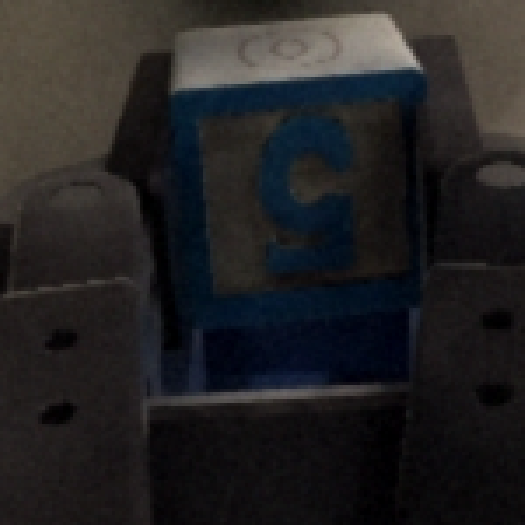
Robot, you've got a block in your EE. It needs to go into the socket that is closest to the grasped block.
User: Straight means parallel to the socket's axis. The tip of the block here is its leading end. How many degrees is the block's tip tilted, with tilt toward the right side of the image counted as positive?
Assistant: 2.9°

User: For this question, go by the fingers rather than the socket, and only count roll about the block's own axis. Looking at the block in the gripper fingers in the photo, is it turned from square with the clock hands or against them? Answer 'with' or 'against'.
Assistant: against

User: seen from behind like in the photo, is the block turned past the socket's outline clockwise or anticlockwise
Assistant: anticlockwise

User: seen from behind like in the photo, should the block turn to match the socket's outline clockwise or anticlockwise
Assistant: clockwise

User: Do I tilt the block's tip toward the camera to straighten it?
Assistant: No.

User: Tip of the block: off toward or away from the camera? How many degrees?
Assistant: Toward, 12.7°

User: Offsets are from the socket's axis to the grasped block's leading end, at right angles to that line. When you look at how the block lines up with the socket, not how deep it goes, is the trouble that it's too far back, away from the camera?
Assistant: No
